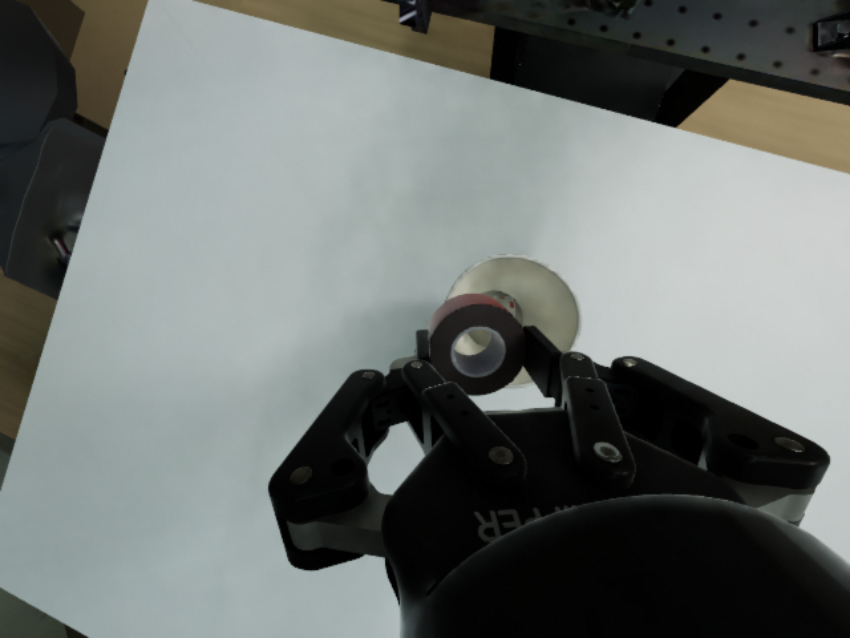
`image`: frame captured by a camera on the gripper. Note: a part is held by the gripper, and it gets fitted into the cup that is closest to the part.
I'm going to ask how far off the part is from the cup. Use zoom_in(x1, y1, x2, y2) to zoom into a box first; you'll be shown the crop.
zoom_in(250, 140, 640, 530)
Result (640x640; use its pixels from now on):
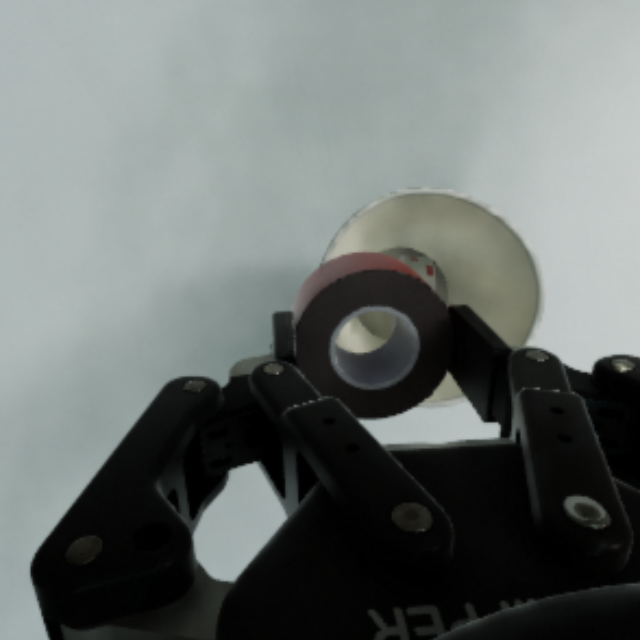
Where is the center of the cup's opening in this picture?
(427, 296)
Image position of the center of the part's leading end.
(362, 321)
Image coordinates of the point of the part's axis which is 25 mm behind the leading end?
(375, 348)
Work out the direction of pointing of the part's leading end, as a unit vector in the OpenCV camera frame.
[-0.03, -0.30, 0.95]
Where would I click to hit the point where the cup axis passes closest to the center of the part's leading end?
(434, 297)
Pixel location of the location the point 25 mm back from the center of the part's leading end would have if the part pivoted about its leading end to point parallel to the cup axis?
(363, 326)
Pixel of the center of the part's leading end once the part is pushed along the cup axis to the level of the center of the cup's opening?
(361, 319)
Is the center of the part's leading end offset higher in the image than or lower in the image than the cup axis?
lower
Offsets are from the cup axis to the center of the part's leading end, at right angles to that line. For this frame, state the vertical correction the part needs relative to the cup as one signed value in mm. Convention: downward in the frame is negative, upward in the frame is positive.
+9 mm
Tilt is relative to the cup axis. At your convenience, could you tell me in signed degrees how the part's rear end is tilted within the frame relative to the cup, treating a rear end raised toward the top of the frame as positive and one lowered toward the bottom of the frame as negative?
-17°
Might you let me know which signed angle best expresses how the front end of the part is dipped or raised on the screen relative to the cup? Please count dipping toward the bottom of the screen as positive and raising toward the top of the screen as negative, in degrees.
-17°
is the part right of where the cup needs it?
no
